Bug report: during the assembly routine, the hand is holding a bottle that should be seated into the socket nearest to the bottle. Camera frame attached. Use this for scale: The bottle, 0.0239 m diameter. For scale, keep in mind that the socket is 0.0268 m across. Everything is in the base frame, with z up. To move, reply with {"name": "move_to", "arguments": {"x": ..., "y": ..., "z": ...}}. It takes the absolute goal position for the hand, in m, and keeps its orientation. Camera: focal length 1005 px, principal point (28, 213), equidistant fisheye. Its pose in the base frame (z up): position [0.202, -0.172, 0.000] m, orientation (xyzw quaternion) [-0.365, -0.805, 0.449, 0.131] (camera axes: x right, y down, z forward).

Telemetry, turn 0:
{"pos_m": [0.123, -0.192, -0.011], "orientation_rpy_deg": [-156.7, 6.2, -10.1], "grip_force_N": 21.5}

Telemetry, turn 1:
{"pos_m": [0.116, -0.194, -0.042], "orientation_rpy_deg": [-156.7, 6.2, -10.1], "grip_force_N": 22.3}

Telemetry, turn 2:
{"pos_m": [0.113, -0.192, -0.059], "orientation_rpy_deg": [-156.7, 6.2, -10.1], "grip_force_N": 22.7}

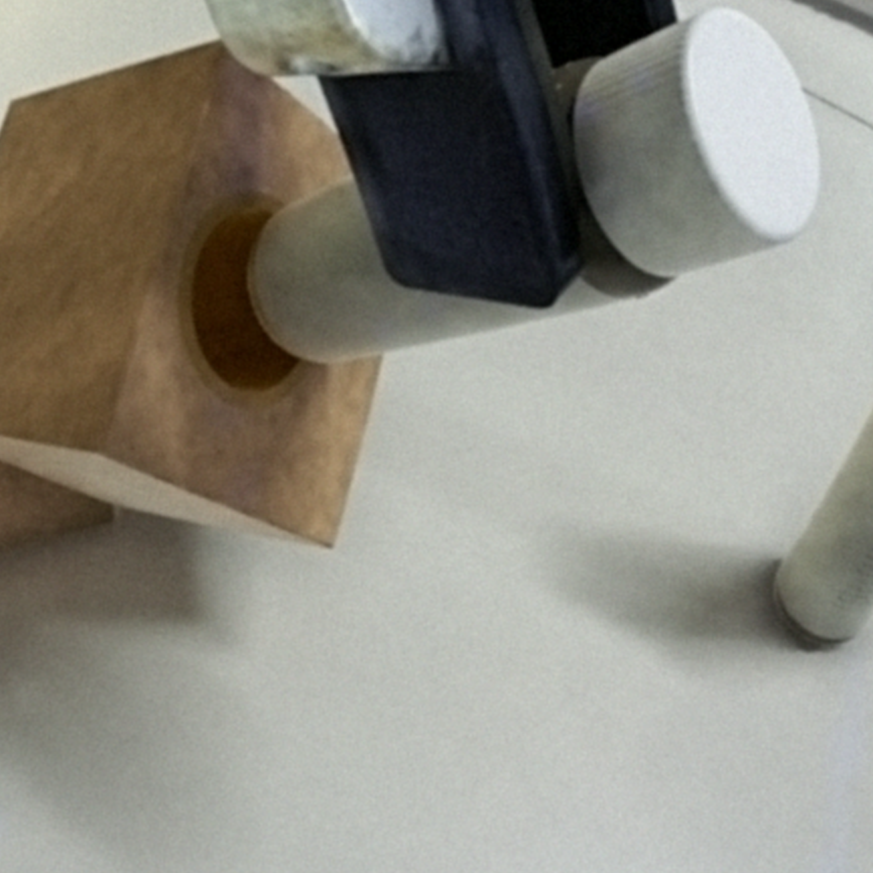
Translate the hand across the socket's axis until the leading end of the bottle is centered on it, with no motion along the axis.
{"name": "move_to", "arguments": {"x": 0.119, "y": -0.192, "z": -0.058}}

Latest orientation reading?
[-156.7, 6.2, -10.1]

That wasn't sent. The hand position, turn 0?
[0.123, -0.192, -0.011]

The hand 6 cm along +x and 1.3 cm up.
{"name": "move_to", "arguments": {"x": 0.173, "y": -0.192, "z": -0.046}}
